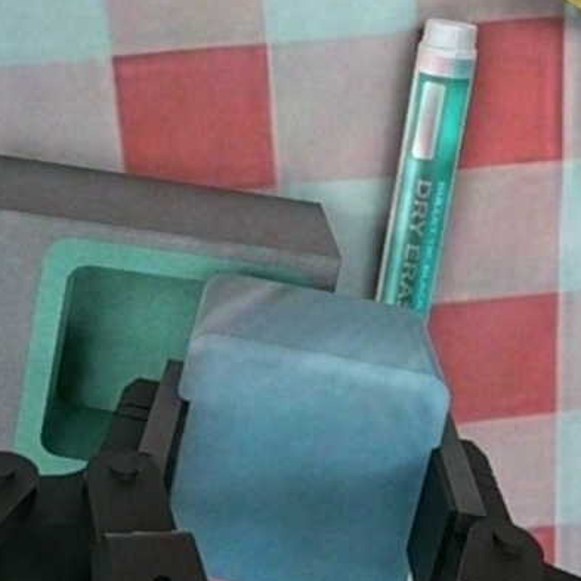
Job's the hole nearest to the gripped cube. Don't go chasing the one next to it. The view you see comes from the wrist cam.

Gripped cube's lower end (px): (295, 391)
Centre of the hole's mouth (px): (162, 380)
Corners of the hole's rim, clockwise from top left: (63, 261), (291, 292), (252, 487), (37, 463)
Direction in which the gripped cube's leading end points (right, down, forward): [0.02, -0.20, 0.98]
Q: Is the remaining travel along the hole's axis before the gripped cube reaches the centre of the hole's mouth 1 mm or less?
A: No
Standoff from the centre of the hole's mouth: 7.3 mm
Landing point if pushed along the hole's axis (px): (292, 375)
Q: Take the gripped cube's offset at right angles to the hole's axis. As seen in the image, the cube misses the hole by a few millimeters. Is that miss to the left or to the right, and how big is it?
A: To the right, 31.4 mm
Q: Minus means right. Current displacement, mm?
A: -31.4 mm
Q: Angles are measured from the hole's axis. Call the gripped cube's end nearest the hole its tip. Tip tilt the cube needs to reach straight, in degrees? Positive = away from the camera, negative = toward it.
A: -4°
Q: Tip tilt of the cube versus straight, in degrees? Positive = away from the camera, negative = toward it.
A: +4°
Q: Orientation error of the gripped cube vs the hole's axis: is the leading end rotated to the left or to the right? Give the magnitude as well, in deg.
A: Right, 5°
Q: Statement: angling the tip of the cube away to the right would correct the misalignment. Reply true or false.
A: false
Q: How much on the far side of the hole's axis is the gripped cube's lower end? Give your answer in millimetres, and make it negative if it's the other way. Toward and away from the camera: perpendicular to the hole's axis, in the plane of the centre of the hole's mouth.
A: 1.0
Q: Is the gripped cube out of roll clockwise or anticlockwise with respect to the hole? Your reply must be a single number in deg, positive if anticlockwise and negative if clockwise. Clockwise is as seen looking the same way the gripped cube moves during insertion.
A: -1
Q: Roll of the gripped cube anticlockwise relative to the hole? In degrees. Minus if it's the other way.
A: -1
